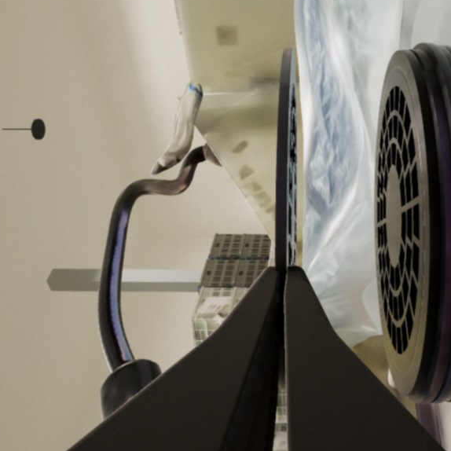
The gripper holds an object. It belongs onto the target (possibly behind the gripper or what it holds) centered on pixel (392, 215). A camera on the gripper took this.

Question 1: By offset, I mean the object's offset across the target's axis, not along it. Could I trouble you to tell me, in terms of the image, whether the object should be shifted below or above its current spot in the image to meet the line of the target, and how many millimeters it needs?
Below, 1 mm
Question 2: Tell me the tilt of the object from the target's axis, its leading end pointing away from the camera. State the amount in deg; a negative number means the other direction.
1
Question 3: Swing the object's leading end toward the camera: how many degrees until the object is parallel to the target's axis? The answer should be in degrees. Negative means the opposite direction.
1
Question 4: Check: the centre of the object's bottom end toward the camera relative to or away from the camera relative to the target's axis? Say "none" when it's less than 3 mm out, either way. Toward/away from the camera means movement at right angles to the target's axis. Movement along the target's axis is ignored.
none
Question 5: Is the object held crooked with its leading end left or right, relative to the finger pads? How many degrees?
Hard to tell from this view: probably between 77° right and 107° right. I'd look again from closer, or from another side.
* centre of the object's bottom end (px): (293, 212)
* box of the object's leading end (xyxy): [286, 47, 296, 391]
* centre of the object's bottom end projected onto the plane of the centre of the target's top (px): (392, 212)
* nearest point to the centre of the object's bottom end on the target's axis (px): (293, 215)
